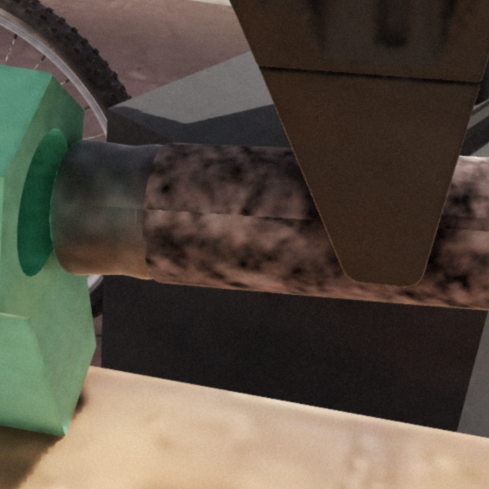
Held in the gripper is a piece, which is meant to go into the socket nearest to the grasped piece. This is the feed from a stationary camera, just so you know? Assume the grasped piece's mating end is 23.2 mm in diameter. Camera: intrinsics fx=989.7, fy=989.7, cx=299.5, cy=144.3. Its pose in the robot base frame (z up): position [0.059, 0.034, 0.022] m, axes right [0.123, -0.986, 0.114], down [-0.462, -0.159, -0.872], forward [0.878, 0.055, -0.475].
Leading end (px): (73, 206)
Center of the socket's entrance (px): (44, 202)
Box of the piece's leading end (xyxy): [44, 139, 99, 274]
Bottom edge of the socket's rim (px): (30, 277)
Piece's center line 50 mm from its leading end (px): (372, 227)
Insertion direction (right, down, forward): [-0.99, -0.16, 0.05]
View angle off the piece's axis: 67.5 degrees
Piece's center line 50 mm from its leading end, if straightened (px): (370, 255)
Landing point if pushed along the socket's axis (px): (60, 204)
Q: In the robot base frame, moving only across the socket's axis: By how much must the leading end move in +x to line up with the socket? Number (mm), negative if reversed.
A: -7.4
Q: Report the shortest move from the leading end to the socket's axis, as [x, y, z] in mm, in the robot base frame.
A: [-7.4, 0.0, 4.9]
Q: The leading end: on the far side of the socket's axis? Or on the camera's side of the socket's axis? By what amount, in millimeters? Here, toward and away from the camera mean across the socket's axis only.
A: Far side, 8.9 mm
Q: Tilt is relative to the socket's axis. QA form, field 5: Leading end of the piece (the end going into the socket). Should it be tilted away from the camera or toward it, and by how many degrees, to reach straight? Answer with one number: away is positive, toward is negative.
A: -7.4°
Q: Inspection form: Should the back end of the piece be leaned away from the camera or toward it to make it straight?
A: The back end should be leaned 7.4° away from the camera.
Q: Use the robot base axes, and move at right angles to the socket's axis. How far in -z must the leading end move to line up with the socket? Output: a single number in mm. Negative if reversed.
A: -4.9
